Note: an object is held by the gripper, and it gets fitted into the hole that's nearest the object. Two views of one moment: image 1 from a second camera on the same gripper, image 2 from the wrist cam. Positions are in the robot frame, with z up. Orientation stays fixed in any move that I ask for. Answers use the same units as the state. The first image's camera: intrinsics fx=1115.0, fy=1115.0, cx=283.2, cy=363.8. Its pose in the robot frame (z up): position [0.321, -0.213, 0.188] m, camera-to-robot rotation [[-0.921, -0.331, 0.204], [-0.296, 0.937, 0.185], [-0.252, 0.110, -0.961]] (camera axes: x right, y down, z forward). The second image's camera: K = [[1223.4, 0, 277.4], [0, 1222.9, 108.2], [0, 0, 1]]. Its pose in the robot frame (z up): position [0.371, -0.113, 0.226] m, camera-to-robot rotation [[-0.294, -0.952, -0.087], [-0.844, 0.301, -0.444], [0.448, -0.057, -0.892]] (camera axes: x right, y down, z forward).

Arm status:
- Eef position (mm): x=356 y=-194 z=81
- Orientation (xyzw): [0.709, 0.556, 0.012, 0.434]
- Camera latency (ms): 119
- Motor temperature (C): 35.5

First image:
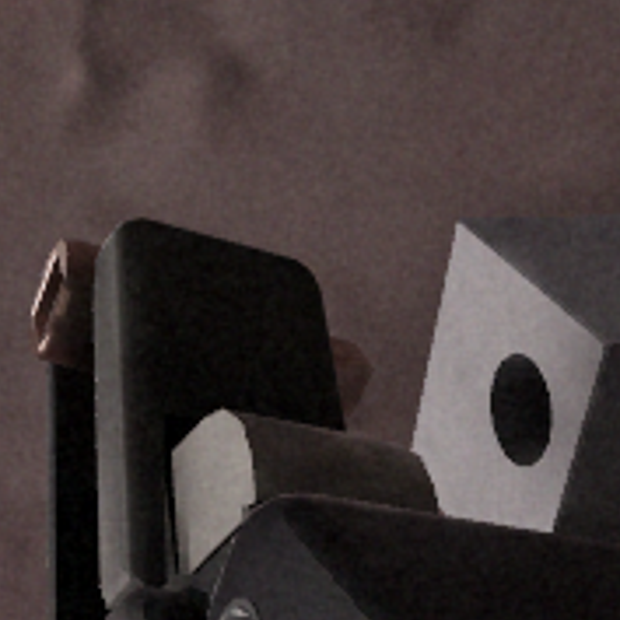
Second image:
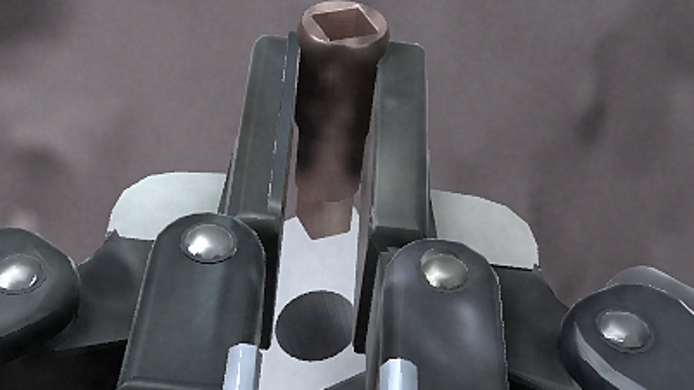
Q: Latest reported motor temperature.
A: 35.5 C
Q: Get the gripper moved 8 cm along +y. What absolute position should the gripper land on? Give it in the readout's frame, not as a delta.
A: x=356 y=-114 z=81
